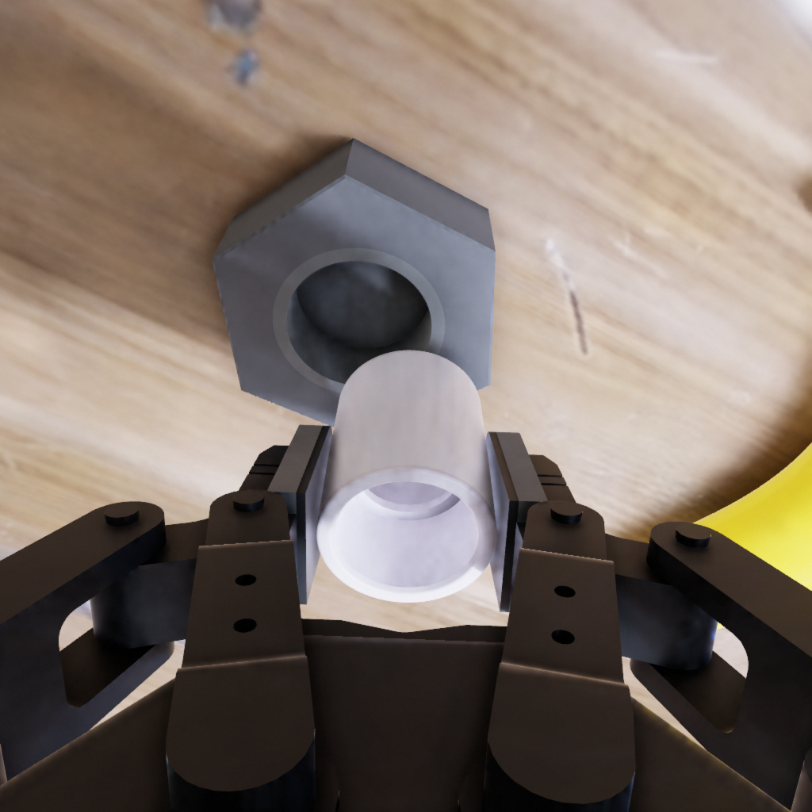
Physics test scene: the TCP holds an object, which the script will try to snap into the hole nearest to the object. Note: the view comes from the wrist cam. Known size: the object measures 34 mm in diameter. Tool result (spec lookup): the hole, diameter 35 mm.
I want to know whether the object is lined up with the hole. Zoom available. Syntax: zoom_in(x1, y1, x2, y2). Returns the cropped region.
zoom_in(50, 190, 540, 680)
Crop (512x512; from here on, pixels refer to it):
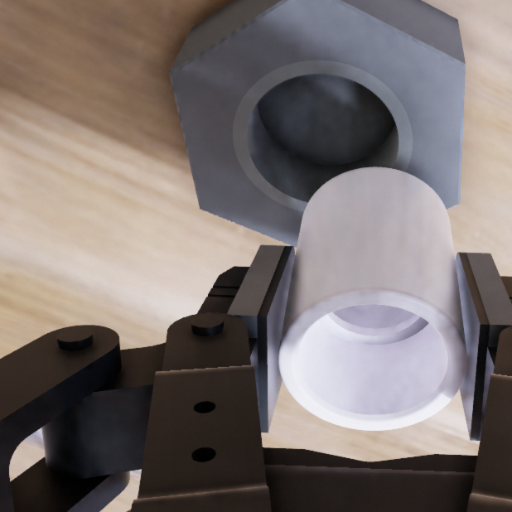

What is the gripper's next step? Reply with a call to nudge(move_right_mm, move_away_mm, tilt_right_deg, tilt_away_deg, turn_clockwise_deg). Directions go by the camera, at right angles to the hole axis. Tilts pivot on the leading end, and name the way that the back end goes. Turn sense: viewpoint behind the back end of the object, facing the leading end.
nudge(-13.6, -13.6, 0, 5, 0)
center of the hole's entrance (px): (322, 143)
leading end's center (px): (375, 231)
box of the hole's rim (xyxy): [247, 73, 398, 204]
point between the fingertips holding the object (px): (373, 303)
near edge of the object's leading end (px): (382, 166)
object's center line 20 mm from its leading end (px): (374, 285)
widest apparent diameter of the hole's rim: 152 px
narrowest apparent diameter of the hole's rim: 129 px
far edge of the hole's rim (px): (319, 204)
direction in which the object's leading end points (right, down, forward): [0.02, -0.54, 0.84]
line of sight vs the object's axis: 33 degrees
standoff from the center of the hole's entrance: 14 mm
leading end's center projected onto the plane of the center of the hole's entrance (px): (376, 195)
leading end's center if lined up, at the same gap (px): (318, 177)
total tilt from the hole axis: 5 degrees
